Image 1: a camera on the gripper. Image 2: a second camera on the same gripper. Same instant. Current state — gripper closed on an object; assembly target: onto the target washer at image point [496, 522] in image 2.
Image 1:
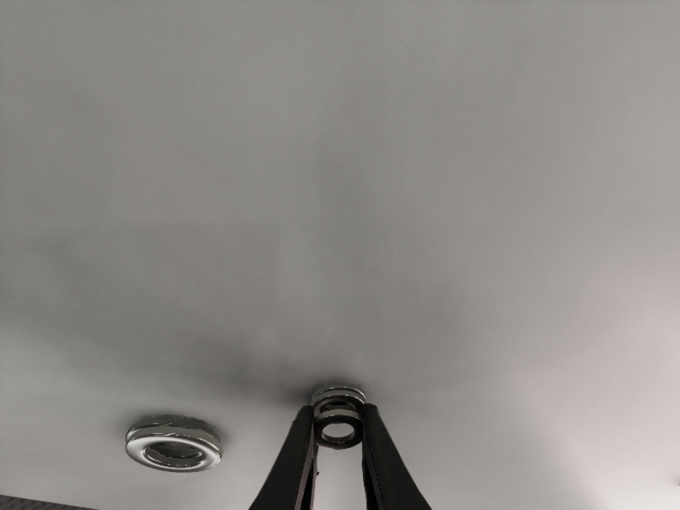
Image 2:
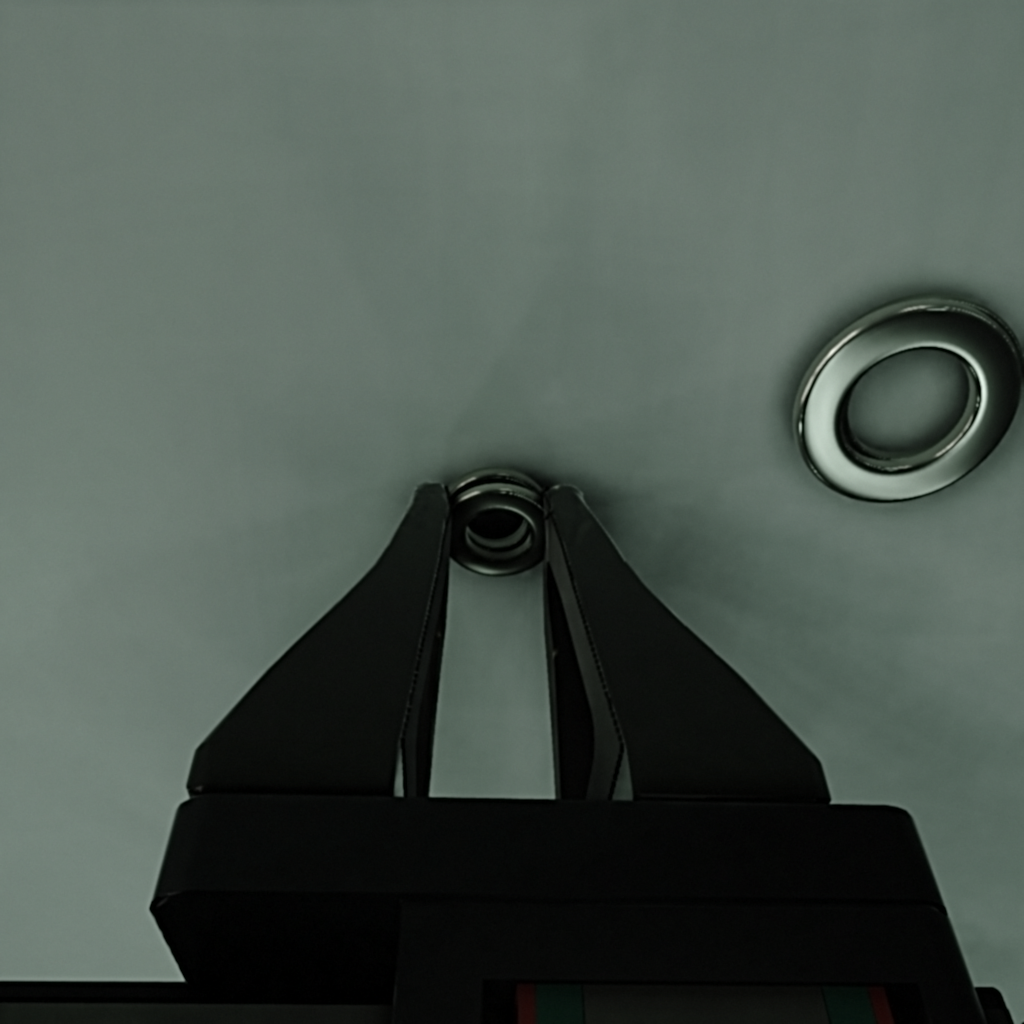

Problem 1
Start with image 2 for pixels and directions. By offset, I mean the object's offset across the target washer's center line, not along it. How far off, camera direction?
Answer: 1.9 mm too close to the camera.
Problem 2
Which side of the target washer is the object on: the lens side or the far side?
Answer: the lens side
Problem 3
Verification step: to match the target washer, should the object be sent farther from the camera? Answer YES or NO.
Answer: YES
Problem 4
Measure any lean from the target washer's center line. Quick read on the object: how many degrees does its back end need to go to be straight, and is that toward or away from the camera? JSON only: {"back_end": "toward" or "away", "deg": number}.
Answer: {"back_end": "toward", "deg": 7}
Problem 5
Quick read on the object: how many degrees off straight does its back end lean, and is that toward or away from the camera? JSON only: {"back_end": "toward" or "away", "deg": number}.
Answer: {"back_end": "away", "deg": 7}
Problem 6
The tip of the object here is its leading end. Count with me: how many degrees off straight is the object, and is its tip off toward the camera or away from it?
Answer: 7 degrees, toward the camera.
